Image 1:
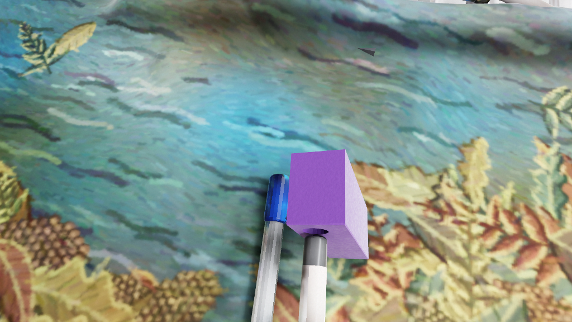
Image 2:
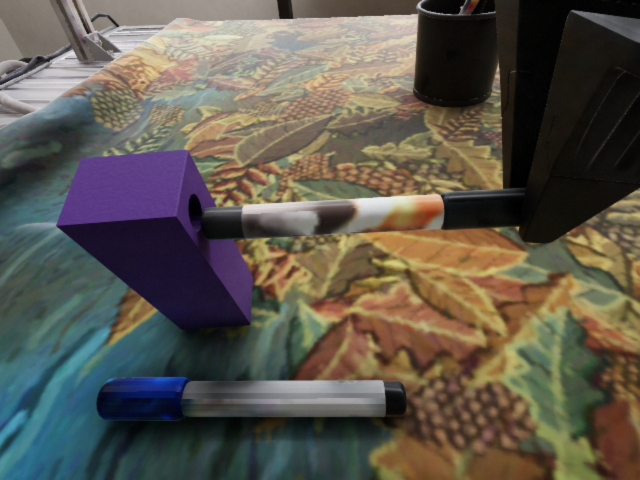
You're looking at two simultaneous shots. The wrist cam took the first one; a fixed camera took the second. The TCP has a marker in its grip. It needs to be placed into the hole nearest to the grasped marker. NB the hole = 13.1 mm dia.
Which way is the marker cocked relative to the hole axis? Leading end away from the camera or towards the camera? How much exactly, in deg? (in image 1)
Towards, 1°
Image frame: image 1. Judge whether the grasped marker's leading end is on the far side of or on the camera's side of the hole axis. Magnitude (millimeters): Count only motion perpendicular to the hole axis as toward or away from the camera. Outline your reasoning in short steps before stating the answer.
Image 1: leading end at [315, 236], hole at [315, 231]
Image 2: leading end at [204, 224], hole at [195, 212]
Let g be the gap along the axis, d the offset away from image 1's camera, and s the offset to the right in image 1
s ≈ 0.3 mm
In image 1 it looks 2.5 mm out along the axis: 0.98 g + 0.21 d = 2.5
In image 2 it looks 4.4 mm across the axis (down is positive): 0.78 d - 0.63 s = 4.4
Solving: g = 1.3 mm, d = 5.9 mm
Answer: Far side, 5.9 mm
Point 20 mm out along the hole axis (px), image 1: [313, 273]
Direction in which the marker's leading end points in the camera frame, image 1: [0.08, -0.92, 0.39]
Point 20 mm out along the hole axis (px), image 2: [252, 208]
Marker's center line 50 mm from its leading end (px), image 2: [342, 216]
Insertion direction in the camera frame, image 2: [-1.00, 0.07, 0.04]
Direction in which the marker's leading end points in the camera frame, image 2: [-1.00, 0.05, 0.03]
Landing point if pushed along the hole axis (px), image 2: [200, 224]
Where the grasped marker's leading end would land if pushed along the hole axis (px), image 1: [315, 233]
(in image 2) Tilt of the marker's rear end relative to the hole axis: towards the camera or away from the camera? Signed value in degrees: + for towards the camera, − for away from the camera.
0
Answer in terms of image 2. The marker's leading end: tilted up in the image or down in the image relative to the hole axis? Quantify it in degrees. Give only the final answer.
Up, 1°
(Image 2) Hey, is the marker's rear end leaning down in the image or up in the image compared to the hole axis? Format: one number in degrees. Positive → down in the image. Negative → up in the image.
1
